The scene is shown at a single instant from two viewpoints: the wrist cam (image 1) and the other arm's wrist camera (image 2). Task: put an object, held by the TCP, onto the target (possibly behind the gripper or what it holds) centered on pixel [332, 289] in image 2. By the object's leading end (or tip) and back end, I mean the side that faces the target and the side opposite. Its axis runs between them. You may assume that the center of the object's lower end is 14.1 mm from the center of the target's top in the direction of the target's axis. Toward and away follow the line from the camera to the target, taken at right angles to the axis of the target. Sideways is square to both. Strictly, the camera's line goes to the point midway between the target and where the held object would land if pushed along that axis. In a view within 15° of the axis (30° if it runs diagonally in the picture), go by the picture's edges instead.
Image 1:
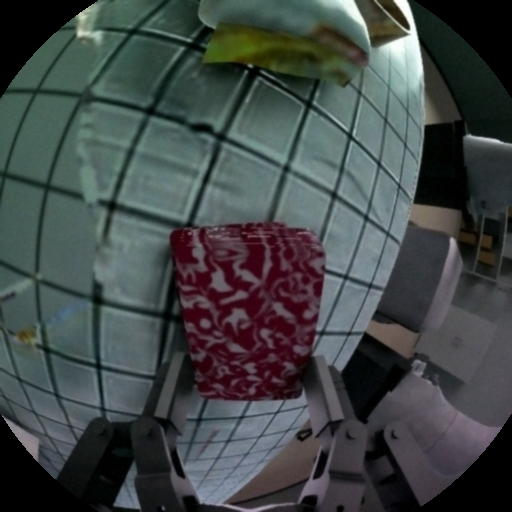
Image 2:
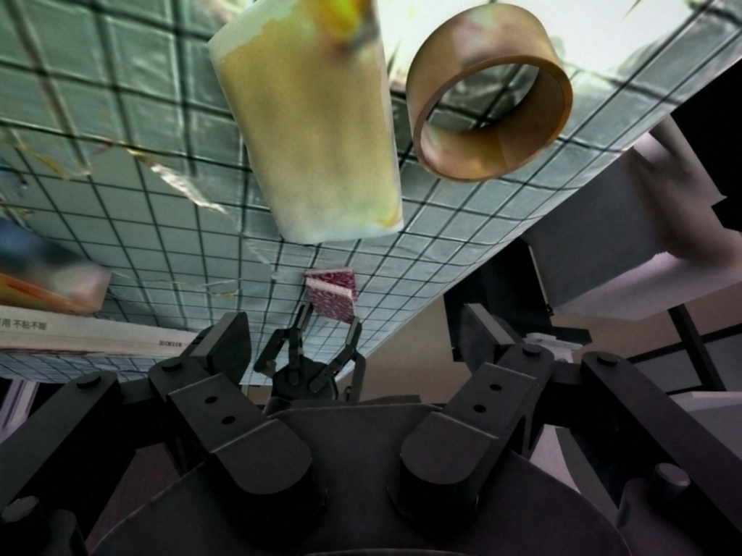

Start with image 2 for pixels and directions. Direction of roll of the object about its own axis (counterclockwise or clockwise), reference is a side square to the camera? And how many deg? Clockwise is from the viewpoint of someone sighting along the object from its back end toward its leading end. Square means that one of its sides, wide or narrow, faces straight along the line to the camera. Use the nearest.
counterclockwise, 16 degrees
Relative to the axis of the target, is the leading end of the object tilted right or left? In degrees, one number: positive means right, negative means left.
21
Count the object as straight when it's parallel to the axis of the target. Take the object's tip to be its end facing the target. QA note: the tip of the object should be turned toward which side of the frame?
Left
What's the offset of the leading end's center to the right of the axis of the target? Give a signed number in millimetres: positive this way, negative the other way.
0
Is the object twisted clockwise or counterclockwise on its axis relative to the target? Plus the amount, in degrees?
clockwise, 2 degrees
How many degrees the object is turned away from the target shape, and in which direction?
2° clockwise
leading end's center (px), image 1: [247, 324]
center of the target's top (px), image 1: [237, 309]
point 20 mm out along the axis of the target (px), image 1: [251, 330]
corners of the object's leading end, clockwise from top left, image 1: [176, 229], [316, 228], [298, 382], [199, 383]
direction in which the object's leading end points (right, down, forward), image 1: [-0.03, -0.24, 0.97]
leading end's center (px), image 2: [333, 299]
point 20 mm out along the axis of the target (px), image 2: [332, 303]
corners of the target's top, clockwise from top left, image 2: [302, 274], [351, 271], [358, 301], [316, 304]
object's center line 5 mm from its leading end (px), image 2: [331, 302]
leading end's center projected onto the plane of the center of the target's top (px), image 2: [332, 289]
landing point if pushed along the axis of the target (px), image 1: [238, 310]
